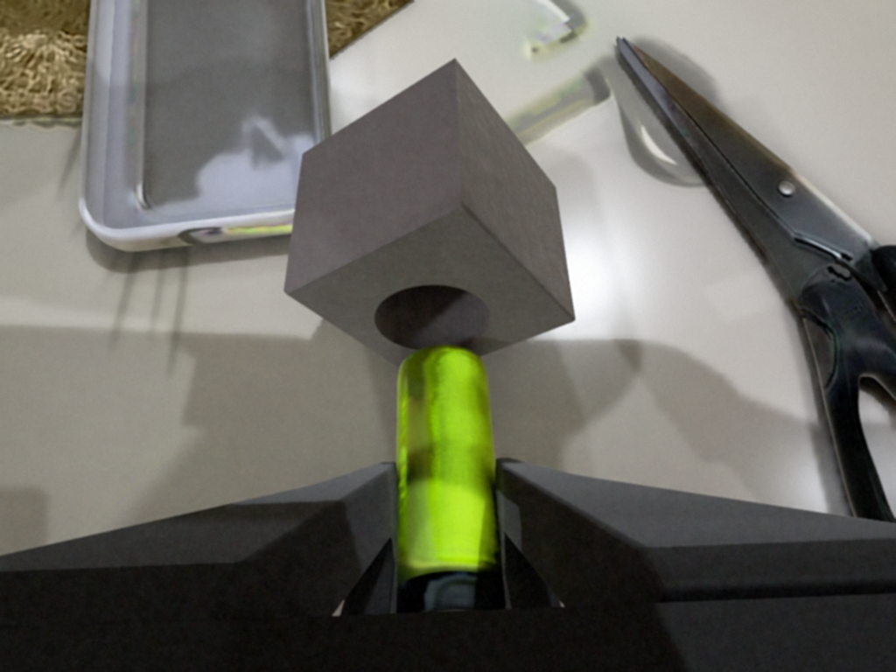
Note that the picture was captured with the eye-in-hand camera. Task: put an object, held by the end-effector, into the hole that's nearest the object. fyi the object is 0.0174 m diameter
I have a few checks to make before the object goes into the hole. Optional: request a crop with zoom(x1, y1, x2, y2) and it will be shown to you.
zoom(210, 140, 680, 610)
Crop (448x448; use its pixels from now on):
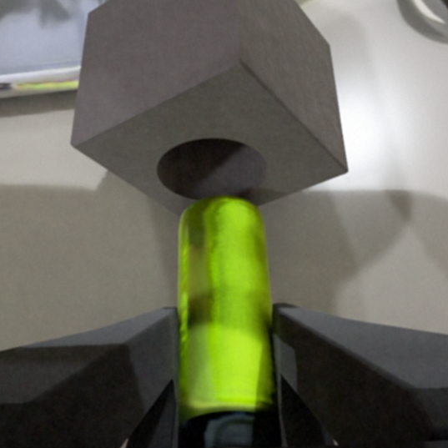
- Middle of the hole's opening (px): (212, 171)
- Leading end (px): (221, 218)
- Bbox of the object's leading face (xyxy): [180, 192, 262, 241]
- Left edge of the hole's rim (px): (156, 172)
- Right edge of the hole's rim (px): (267, 170)
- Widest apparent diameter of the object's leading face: 83 px
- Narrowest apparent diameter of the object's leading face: 49 px
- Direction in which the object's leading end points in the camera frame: [-0.03, -0.77, 0.63]
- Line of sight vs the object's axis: 53.3°
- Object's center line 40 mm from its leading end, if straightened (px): (225, 420)
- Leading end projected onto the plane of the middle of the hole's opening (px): (221, 198)

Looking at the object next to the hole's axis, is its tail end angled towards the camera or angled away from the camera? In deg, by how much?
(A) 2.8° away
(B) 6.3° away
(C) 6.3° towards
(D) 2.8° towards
C

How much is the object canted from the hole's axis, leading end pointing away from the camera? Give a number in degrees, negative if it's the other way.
6.3

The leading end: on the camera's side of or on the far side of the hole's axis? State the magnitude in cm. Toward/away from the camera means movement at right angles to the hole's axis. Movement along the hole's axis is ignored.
Far side, 1.0 cm

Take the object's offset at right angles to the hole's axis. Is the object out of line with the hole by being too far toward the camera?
No

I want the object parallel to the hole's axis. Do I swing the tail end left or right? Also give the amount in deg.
Left, 0.5°
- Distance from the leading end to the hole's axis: 1.0 cm
